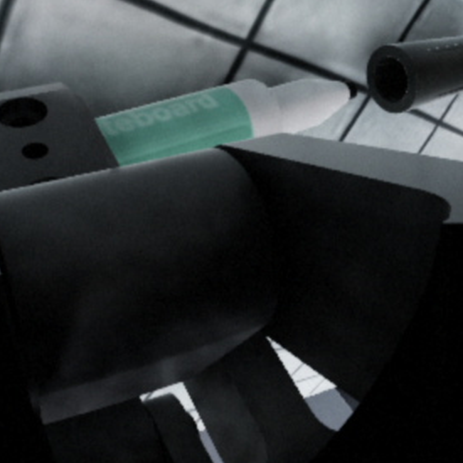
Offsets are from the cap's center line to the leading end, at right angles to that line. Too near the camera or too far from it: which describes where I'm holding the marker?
Too far from it.
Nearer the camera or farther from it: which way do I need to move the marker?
Nearer the camera.
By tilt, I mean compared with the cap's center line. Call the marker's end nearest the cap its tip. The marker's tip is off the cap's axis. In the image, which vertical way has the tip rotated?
Up
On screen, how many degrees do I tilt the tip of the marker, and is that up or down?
2°, down
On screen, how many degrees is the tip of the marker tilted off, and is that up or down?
2°, up
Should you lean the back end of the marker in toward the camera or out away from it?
away
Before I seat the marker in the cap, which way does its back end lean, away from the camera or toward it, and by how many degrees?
Toward the camera, by 3 degrees.
